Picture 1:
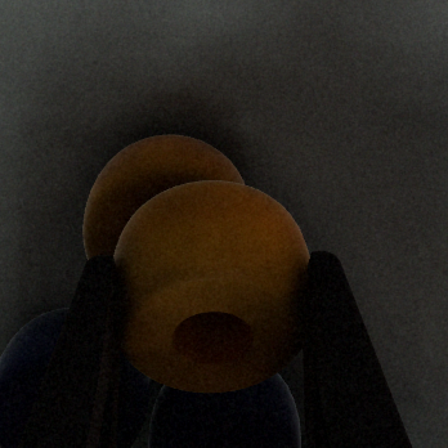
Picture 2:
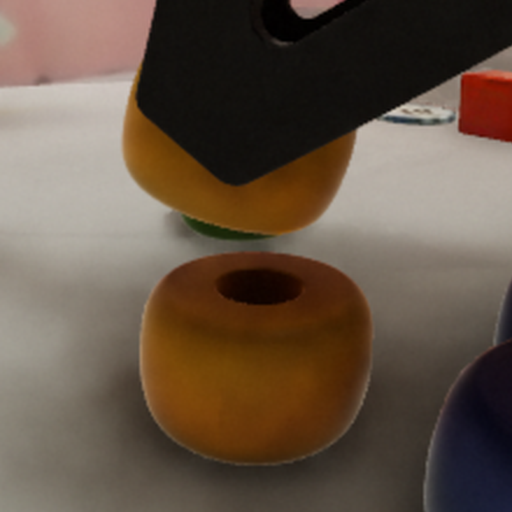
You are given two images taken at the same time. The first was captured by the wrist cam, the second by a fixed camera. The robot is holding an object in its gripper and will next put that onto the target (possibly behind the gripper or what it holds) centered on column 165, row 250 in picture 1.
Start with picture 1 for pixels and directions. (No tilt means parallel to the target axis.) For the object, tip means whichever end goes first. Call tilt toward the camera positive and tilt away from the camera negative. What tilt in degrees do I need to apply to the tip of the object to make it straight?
-15°

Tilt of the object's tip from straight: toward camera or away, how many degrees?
Toward, 15°

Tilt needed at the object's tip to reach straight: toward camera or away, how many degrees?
Away, 15°

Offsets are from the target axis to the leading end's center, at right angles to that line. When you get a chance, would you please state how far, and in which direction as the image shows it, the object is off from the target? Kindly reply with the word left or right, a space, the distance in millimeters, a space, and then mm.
right 6.9 mm

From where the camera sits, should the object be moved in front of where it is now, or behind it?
behind

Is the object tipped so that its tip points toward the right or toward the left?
Its tip points toward the left.

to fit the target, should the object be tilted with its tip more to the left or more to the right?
right

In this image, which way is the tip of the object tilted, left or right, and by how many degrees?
Left, 2 degrees
